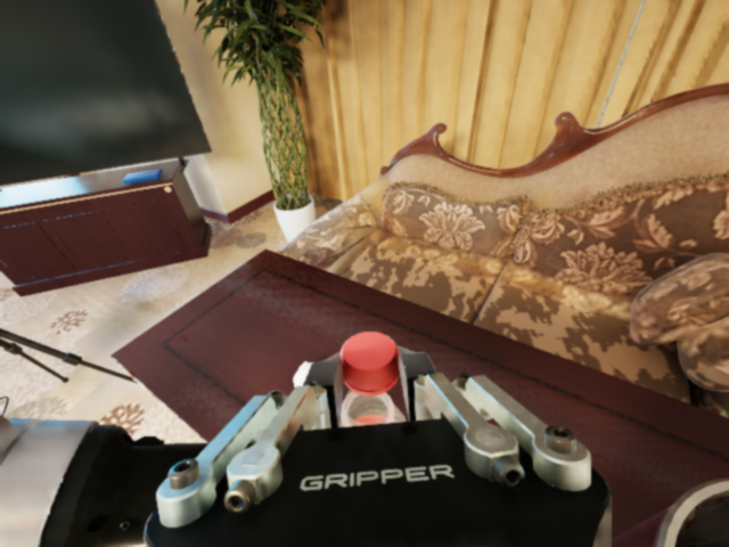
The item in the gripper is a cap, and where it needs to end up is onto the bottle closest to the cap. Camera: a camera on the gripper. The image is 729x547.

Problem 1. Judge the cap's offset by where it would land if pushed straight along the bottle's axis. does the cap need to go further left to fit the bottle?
yes
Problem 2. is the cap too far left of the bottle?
no
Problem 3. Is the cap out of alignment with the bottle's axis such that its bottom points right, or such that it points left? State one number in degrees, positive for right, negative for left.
-1.3
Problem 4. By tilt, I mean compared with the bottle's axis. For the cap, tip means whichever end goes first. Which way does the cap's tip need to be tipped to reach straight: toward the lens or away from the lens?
Away from the lens, by 7.0°.
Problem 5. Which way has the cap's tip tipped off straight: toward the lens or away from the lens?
Toward the lens, by 7.0°.
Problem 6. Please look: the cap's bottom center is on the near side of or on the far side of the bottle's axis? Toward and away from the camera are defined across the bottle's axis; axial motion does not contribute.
far side
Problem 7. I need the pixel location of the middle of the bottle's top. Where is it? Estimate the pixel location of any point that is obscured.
(367, 410)
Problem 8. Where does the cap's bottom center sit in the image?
(370, 372)
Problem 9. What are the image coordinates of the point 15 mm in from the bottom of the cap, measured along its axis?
(369, 352)
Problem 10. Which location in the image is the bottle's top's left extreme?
(340, 414)
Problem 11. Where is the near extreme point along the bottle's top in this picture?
(370, 438)
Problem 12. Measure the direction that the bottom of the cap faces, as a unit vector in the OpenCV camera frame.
[0.06, 0.85, 0.52]
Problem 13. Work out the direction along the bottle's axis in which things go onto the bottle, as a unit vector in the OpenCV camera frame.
[0.07, 0.78, 0.63]
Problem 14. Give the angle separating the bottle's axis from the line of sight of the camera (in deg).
27.4°
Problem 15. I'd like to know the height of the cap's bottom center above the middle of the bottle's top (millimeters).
30.7 mm
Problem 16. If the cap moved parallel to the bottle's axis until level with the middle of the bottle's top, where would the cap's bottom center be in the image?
(373, 401)
